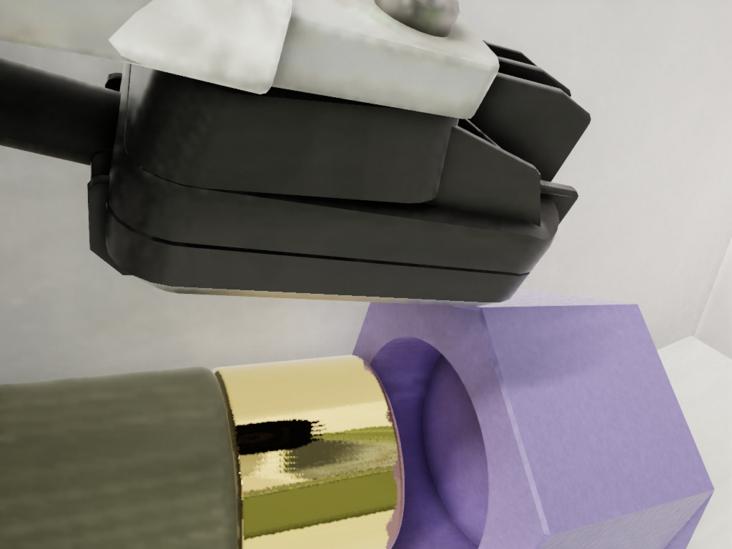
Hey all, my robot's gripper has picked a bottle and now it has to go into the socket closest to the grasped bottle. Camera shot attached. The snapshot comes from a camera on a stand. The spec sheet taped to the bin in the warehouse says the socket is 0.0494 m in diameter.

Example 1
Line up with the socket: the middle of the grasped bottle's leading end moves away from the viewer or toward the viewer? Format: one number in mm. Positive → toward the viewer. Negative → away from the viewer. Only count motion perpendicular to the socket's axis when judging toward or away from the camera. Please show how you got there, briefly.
Leading end at (363, 451), socket at (411, 453)
Gap along the axis ≈ 4.1 mm
Pushed straight in, it lands at (379, 448)
Its miss has a component of 31.4 px away from the viewer
Scale that way ≈ 2.27 px/mm
Offset = 31.4 / 2.27 = 13.8 mm
So: +13.8

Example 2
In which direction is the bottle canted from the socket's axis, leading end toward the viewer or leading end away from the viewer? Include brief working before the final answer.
If it were straight, the bottle would be seen about 62° from end-on
It's seen about 69° from end-on
Its back end leans 69 - 62 = 7° away from the viewer, so its leading end points toward the viewer
So: toward
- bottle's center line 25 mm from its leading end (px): (255, 468)
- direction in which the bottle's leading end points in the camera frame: [0.92, -0.03, 0.39]
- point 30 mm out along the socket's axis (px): (278, 474)
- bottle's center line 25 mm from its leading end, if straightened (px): (258, 467)
